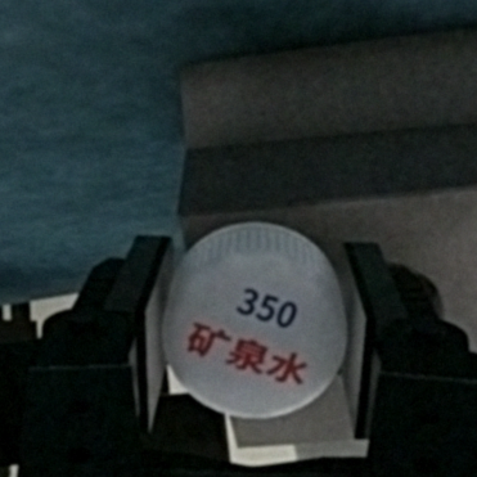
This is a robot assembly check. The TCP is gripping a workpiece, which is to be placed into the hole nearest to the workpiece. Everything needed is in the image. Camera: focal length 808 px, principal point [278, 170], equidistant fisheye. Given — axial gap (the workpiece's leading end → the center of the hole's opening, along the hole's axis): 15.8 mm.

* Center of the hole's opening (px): [360, 321]
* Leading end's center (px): [255, 304]
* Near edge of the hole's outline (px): [360, 259]
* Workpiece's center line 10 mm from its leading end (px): [254, 324]
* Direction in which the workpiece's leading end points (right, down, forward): [-0.02, -0.22, 0.98]
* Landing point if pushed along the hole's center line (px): [256, 249]
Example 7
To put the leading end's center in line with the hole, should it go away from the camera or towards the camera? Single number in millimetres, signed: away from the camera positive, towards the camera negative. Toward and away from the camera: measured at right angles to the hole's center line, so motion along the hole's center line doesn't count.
23.9
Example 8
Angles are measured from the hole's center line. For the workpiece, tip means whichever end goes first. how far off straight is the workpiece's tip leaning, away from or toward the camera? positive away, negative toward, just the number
+24°
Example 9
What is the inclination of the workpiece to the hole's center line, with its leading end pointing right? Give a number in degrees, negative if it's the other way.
-2
